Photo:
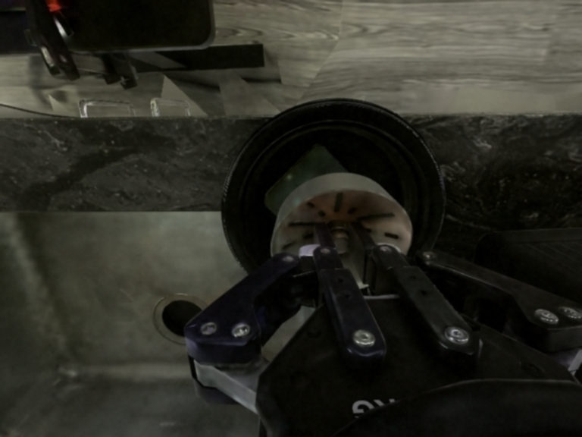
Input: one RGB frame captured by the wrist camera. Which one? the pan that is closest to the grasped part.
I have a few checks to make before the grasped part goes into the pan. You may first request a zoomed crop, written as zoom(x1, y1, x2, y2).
zoom(200, 60, 550, 410)
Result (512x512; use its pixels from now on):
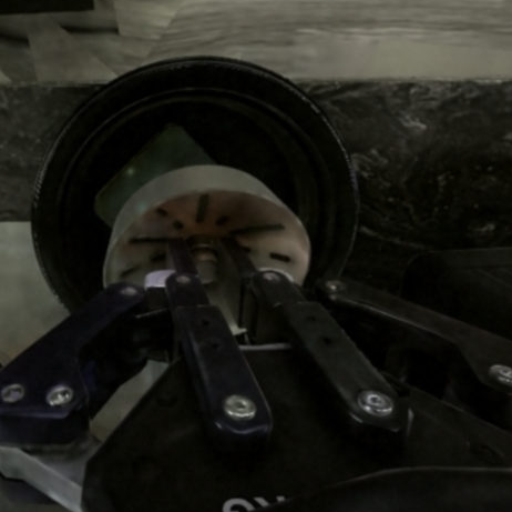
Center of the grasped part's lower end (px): (196, 241)
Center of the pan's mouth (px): (192, 236)
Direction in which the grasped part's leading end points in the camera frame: [-0.03, -0.60, 0.80]
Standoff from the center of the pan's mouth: 0.0301 m
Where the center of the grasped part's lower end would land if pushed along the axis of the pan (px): (189, 220)
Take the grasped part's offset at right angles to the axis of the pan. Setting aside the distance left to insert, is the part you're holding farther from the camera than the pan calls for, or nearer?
Nearer
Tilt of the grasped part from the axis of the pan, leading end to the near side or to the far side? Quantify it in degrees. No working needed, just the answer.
16° to the near side
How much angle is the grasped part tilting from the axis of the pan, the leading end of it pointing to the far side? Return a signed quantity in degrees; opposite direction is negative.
-16
